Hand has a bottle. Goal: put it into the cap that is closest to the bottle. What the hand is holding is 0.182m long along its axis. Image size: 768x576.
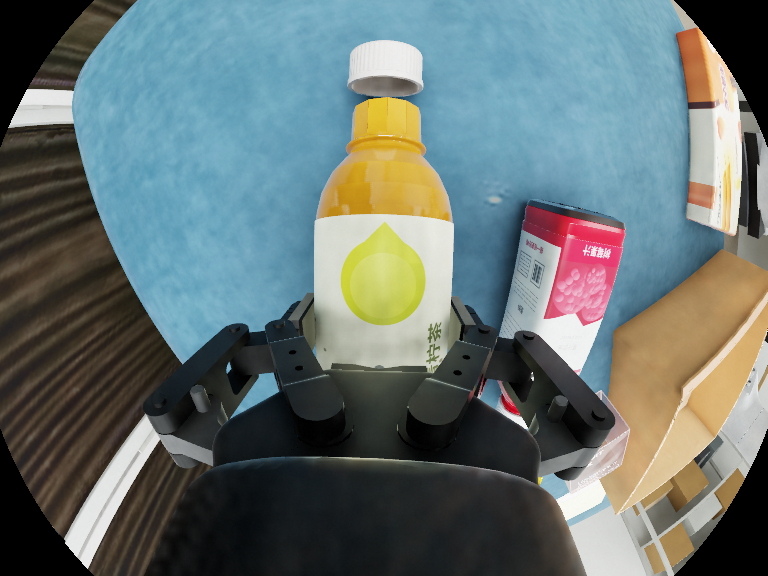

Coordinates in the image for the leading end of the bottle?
[386, 113]
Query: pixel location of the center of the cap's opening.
[385, 87]
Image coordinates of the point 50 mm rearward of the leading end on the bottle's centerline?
[384, 204]
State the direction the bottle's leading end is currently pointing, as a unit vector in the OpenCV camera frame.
[0.02, -0.99, -0.13]
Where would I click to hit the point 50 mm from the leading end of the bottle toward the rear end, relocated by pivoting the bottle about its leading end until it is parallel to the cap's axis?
[384, 205]
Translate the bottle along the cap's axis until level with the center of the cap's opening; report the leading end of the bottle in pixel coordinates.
[387, 83]
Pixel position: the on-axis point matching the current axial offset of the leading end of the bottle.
[384, 116]
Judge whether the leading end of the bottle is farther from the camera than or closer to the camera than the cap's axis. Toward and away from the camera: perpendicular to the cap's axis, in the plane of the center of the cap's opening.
Closer
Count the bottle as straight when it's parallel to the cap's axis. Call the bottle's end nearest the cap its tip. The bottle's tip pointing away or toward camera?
away
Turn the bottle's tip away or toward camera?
toward
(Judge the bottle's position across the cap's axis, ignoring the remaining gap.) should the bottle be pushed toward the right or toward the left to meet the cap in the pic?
toward the left
